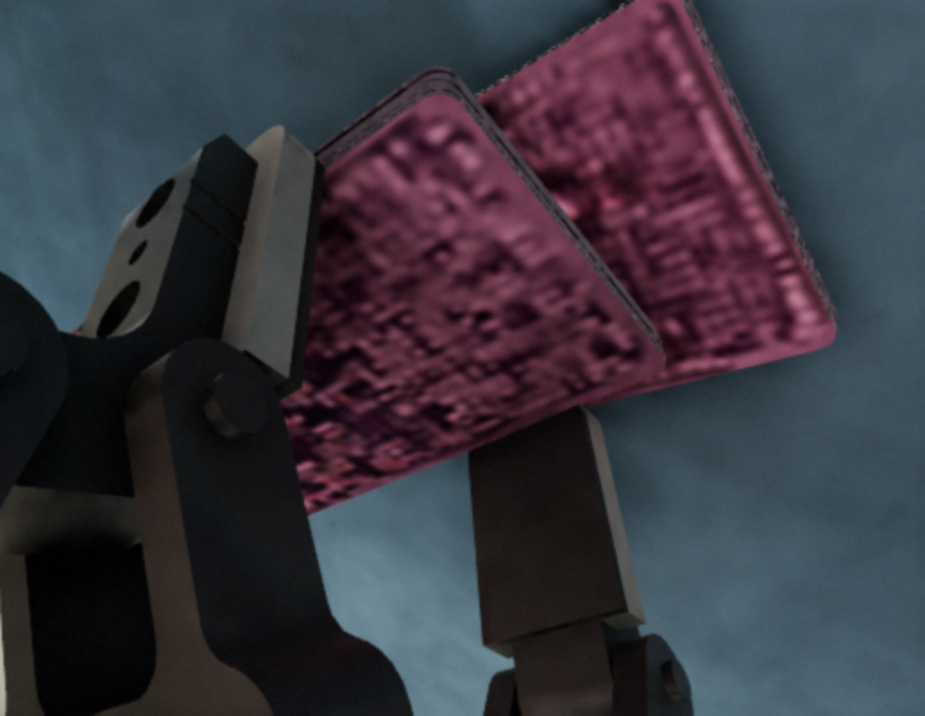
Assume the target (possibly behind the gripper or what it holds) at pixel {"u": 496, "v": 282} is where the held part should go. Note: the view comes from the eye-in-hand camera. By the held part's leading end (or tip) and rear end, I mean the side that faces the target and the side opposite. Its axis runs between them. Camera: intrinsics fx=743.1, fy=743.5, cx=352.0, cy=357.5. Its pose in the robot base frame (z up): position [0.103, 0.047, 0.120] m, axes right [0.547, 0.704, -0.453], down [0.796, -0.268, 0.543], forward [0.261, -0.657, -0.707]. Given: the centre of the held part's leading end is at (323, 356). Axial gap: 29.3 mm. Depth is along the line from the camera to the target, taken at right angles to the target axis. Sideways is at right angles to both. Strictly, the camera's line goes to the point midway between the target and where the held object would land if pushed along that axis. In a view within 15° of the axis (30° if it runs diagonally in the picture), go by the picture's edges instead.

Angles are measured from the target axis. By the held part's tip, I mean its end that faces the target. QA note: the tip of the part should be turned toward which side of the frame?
Right

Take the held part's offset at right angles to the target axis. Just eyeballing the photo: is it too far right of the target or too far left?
It's too far left.

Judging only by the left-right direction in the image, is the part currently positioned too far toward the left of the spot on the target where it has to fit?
Yes

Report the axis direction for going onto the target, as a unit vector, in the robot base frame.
[0.00, 0.00, -1.00]

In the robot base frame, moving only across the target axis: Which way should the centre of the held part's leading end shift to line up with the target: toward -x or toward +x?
+x

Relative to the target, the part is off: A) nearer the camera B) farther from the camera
B

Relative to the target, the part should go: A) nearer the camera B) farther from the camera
A

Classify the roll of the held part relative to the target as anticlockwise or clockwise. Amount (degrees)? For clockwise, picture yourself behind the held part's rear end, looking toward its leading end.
0°

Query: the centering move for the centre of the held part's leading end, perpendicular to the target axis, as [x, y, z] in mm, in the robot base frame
[9.1, 17.7, 0.0]

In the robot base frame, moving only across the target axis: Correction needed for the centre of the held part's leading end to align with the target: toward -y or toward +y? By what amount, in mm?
+y, 17.7 mm

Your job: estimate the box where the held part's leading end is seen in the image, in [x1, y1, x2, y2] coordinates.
[16, 54, 665, 511]

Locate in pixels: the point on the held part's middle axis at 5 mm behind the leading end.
(321, 380)

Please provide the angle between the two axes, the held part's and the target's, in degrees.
27°
